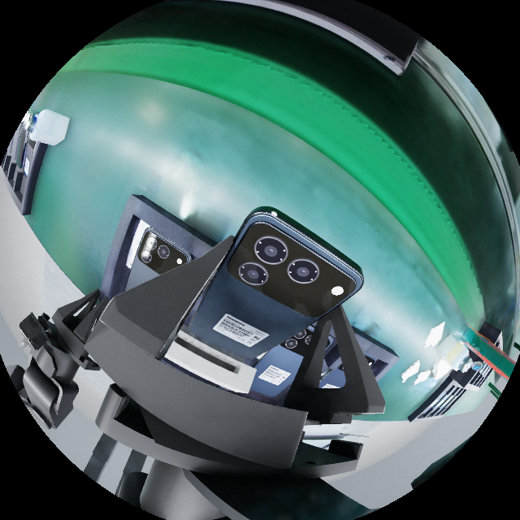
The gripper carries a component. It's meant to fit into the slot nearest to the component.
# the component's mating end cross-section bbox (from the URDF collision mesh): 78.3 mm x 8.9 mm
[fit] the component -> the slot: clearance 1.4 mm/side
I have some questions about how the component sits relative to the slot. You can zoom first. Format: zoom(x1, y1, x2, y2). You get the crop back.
zoom(100, 170, 340, 410)
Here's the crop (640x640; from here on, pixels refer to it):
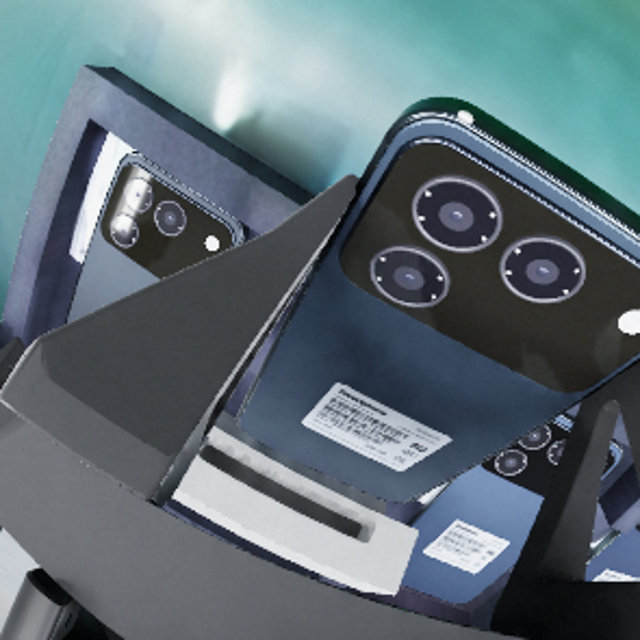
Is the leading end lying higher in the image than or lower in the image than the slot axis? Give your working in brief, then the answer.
Leading end at (321, 464), slot at (288, 493)
Gap along the axis ≈ 10.0 mm
Pushed straight in, it lands at (314, 468)
Its miss has a component of 28.4 px toward the top of the picture
Scale that way ≈ 2.24 px/mm
Offset = 28.4 / 2.24 = 12.7 mm
Final answer: Higher
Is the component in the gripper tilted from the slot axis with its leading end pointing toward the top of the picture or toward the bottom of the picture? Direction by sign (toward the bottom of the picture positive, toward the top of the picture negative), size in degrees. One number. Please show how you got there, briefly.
Leading end at (321, 464)
50 mm back along its center line: (365, 423)
If it were straight, that would be at (363, 438)
The difference has a component of 16.2 px toward the top of the picture
At about 2.84 px/mm, that's 16.2 / 2.84 = 5.7 mm
Its rear end leans asin(5.7 / 50) = 7° that way, so its leading end points toward the bottom of the picture
Final answer: 7
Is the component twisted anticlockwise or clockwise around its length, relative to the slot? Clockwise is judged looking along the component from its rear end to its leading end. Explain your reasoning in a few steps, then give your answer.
Across its leading end, its midline runs from (250, 429) to (390, 495)
Matched to the slot, that would run from (251, 426) to (389, 497)
So it's rolled about 2° anticlockwise
Final answer: Anticlockwise
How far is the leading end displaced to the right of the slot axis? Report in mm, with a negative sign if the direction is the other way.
10.3
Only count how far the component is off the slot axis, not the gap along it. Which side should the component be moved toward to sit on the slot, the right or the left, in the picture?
left
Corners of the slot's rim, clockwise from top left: (209, 433), (378, 521), (368, 545), (196, 456)
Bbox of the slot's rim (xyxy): [196, 433, 378, 545]
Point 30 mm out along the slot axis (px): (306, 483)
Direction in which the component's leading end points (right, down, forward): [-0.46, 0.63, 0.62]
